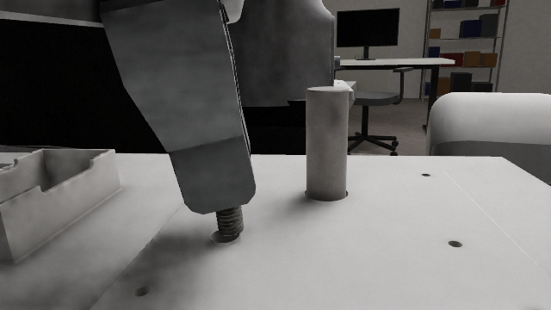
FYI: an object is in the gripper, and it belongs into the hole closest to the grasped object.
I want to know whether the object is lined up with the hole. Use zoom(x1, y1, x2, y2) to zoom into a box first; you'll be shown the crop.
zoom(170, 180, 270, 280)
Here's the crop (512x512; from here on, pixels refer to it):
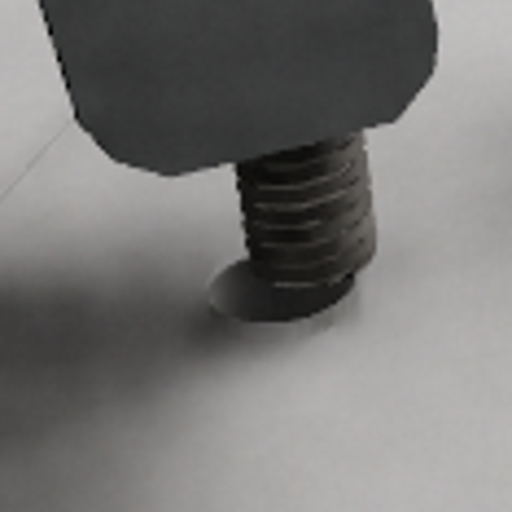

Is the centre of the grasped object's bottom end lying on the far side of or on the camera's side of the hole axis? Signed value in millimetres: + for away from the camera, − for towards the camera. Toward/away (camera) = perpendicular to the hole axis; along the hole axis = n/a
-0.8

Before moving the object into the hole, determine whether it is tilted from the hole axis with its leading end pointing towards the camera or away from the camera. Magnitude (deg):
Away, 1.3°
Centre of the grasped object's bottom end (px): (314, 257)
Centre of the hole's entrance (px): (281, 283)
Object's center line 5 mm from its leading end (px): (304, 184)
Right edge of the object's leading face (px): (380, 247)
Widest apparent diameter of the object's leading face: 132 px
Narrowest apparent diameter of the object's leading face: 65 px
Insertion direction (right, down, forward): [0.03, 0.96, 0.28]
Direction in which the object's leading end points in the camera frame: [0.08, 0.95, 0.31]
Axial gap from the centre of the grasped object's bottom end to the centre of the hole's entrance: 1.9 mm
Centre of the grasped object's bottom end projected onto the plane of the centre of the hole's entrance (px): (315, 285)
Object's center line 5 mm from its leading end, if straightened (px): (309, 183)
